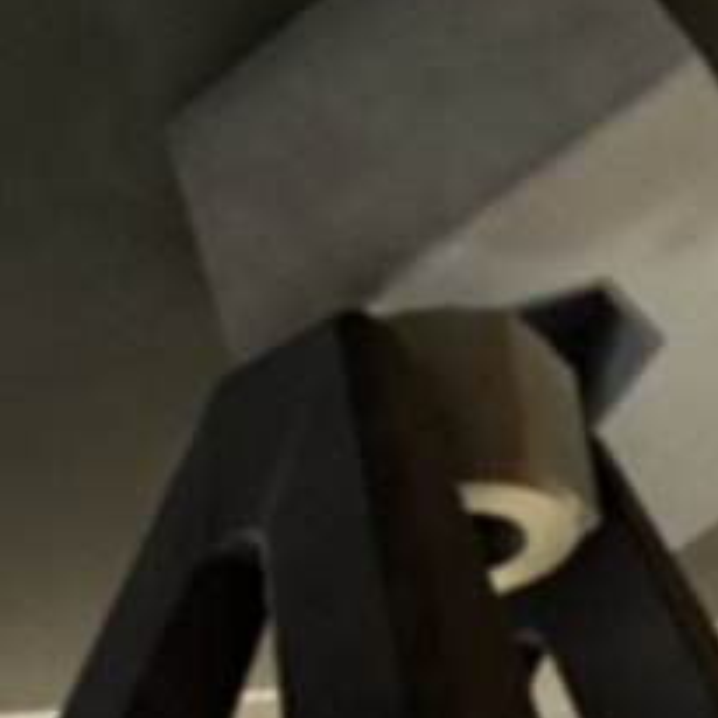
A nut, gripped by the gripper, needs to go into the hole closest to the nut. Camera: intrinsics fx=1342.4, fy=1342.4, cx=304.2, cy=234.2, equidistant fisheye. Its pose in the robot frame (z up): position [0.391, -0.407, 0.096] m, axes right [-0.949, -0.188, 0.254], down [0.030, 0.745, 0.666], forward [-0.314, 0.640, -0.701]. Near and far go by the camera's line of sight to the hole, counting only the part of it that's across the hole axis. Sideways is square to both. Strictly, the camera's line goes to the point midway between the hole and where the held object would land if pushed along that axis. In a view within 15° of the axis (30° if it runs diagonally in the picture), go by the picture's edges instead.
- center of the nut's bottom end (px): (432,377)
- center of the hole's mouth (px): (533,382)
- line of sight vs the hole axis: 55.2°
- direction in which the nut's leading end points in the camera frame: [-0.04, -0.76, 0.64]
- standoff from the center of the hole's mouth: 7 mm
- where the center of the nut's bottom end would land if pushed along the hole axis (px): (402,307)
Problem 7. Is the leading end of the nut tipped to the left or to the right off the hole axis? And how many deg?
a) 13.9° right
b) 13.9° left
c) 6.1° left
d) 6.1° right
a
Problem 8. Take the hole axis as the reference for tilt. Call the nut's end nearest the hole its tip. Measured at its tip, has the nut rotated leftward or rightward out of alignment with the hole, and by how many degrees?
Rightward, 13.9°
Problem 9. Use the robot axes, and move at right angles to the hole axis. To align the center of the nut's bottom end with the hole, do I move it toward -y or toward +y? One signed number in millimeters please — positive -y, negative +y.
-10
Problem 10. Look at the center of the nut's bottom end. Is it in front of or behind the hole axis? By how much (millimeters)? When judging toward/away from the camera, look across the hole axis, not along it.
16 mm in front
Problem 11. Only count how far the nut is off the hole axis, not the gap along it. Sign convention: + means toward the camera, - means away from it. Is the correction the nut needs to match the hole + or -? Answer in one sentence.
The correction is -.
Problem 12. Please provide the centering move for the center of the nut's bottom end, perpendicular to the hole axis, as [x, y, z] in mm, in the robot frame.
[-14.1, 9.6, 0.0]
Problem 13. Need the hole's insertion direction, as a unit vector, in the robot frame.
[0.00, 0.00, -1.00]
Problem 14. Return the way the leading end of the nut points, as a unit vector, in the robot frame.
[-0.19, -0.15, -0.97]
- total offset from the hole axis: 17 mm
